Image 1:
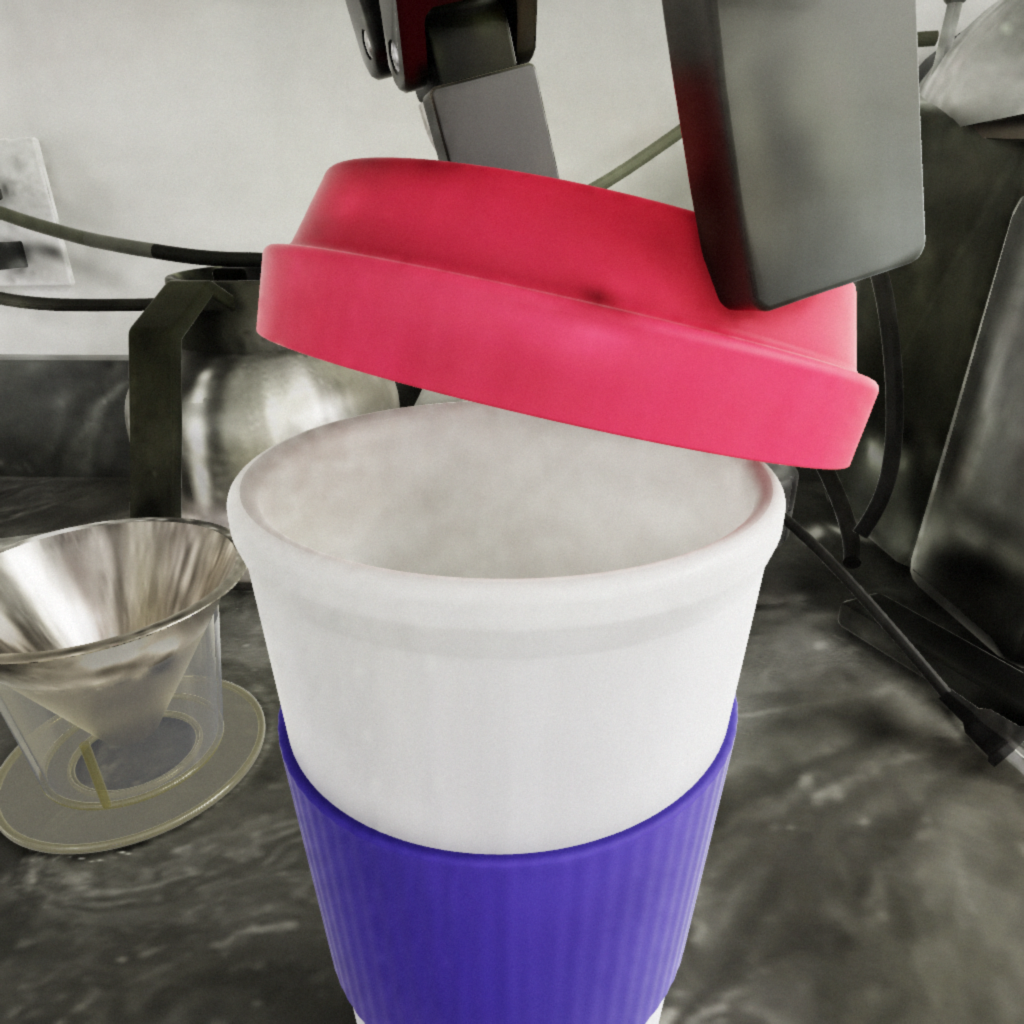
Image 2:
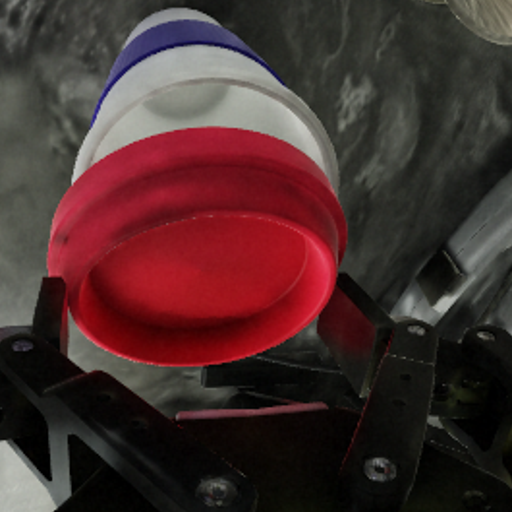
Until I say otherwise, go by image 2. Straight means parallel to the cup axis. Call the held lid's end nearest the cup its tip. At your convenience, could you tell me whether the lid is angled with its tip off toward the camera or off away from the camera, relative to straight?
Toward
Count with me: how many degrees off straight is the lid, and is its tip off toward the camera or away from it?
15 degrees, toward the camera.
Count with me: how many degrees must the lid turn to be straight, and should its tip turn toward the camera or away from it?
15 degrees, away from the camera.
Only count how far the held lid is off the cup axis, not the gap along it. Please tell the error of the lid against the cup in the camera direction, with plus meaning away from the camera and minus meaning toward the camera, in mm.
+5 mm
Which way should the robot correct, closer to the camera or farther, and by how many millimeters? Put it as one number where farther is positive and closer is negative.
-5 mm
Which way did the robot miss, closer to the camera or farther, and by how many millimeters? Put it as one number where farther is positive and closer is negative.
+5 mm
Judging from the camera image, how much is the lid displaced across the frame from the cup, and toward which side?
6 mm toward the left
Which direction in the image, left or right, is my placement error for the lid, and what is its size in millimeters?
Left, 6 mm
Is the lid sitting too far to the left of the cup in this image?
Yes
